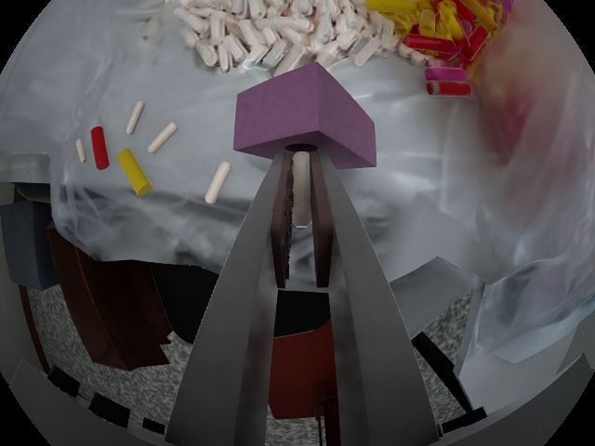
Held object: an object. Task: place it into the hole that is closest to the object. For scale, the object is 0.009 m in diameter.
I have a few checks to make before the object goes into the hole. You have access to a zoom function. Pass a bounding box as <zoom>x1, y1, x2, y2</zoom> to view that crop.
<zoom>250, 120, 350, 220</zoom>
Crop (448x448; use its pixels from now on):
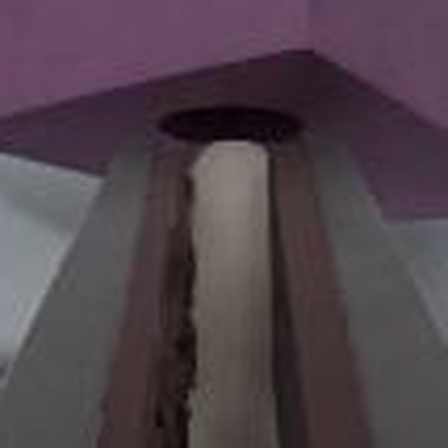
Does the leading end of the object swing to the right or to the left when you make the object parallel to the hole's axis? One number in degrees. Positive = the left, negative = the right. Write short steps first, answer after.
Leading end at [233, 150]
20 mm back along its center line: [233, 343]
If it were straight, that would be at [232, 350]
The difference has a component of 0.9 px to the right
At about 10.54 px/mm, that's 0.9 / 10.54 = 0.1 mm
Its tail end leans asin(0.1 / 20) = 0° that way
=> 0
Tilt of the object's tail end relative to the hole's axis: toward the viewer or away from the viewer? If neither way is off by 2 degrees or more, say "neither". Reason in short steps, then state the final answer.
If it were straight, the object would be seen about 76° from end-on
It's seen about 64° from end-on
Its tail end leans 76 - 64 = 12° toward the viewer, so its leading end points away from the viewer
=> toward
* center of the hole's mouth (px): [231, 126]
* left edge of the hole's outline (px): [155, 126]
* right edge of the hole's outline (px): [306, 127]
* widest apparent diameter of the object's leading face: 79 px
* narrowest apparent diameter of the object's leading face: 34 px
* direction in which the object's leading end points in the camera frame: [0.01, -0.99, 0.15]
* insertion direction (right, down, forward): [0.01, -1.00, -0.05]
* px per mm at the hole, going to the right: 10.1
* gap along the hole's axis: 2.5 mm
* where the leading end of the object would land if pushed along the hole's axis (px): [233, 127]
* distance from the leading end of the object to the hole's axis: 0.3 mm
